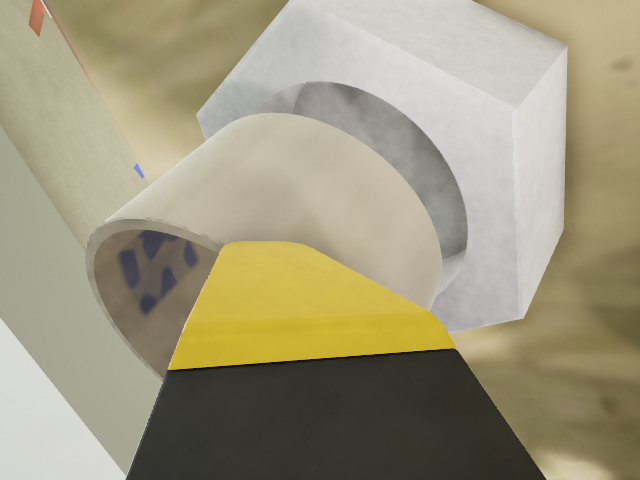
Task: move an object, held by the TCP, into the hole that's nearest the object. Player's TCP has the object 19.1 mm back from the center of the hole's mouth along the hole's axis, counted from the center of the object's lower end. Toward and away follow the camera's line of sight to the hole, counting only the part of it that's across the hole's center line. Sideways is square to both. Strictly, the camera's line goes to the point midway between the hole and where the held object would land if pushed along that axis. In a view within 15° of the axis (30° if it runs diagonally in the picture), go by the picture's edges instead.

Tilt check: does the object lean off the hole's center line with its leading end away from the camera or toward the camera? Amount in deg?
1° away
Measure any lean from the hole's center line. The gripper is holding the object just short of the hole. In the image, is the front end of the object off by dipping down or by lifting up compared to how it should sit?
up
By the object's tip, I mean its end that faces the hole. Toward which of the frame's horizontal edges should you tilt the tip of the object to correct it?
Toward the bottom edge
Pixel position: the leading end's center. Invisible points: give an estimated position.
[310, 237]
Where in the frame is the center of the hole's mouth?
[343, 207]
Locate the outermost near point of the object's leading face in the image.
[388, 161]
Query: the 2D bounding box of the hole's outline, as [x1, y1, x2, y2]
[244, 81, 466, 308]
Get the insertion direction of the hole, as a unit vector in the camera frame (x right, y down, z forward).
[0.55, -0.54, 0.64]
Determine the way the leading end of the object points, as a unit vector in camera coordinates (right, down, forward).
[0.46, -0.60, 0.65]
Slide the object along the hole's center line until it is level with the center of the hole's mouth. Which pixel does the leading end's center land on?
[342, 206]
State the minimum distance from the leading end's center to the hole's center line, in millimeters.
0
